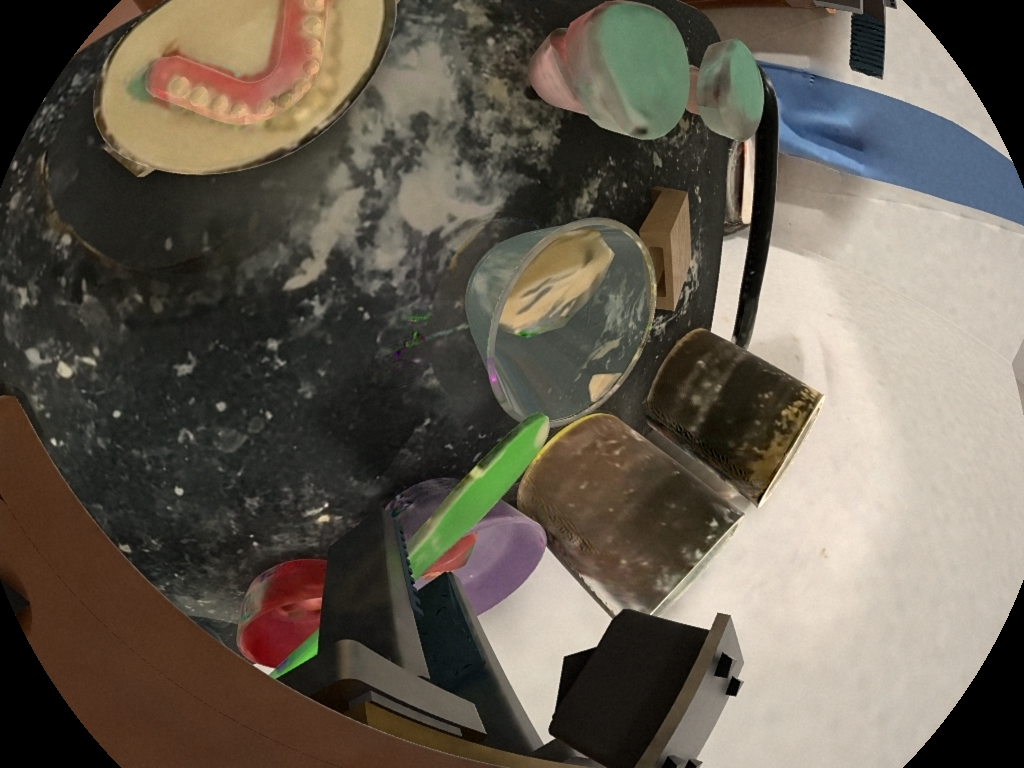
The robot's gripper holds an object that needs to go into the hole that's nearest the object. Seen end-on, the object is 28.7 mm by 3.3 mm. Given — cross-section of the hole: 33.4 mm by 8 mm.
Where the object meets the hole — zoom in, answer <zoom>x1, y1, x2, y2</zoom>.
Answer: <zoom>350, 180, 880, 710</zoom>
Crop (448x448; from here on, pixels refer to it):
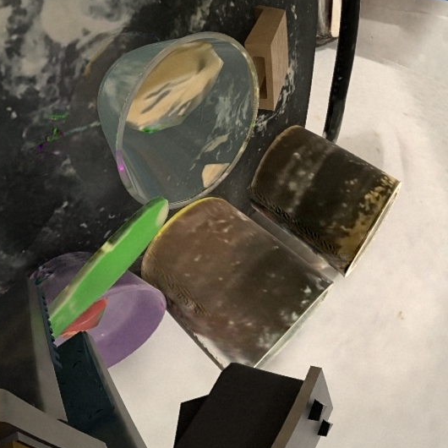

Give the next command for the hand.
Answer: Tilt the object's back end 11° right, pivoting on its leading end. Twist it 12° counterclockwise, as seen from its back end. Shift the object 13.3 mm right and 1.8 mm away from the camera. Then push it straight in.

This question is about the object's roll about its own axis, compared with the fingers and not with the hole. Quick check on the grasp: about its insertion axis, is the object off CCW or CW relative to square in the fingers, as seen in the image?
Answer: CW

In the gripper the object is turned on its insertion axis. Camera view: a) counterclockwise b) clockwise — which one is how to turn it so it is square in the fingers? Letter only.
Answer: a
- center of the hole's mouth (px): (260, 78)
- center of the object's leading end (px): (166, 204)
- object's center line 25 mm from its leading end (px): (129, 245)
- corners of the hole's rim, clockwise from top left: (252, 56), (264, 57), (267, 99), (256, 98)
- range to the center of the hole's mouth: 22.0 cm
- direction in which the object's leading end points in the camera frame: [0.65, -0.62, 0.44]
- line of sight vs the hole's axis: 35°
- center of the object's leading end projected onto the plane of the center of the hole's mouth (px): (243, 67)
